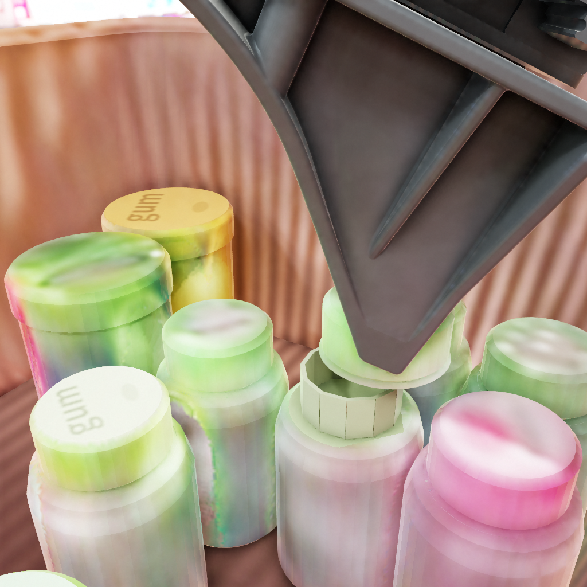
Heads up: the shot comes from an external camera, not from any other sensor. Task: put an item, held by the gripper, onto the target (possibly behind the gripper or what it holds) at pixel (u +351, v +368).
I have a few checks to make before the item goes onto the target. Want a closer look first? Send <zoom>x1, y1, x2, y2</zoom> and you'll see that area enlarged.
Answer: <zoom>200, 210, 520, 530</zoom>
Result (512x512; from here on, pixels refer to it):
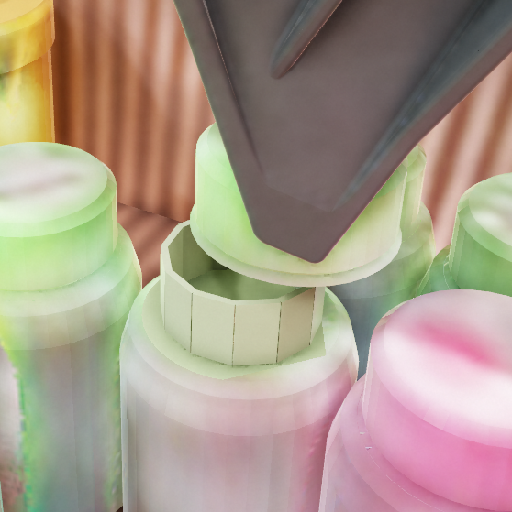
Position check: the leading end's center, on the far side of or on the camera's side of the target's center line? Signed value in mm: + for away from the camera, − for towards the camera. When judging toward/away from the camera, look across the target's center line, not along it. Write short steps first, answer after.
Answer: Leading end at [294, 223], target at [243, 254]
Gap along the axis ≈ 8.0 mm
Pushed straight on, it lands at [291, 258]
Its miss has a component of 0.9 px towards the camera
Scale that way ≈ 3.01 px/mm
Offset = 0.9 / 3.01 = 0.3 mm
Answer: -0.3
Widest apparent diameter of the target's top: 166 px
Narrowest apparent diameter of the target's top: 95 px
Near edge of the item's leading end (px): [292, 286]
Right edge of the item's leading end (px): [401, 232]
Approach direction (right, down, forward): [0.00, 0.88, 0.47]
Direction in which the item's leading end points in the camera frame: [0.00, 0.88, 0.47]
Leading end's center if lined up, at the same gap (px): [244, 218]
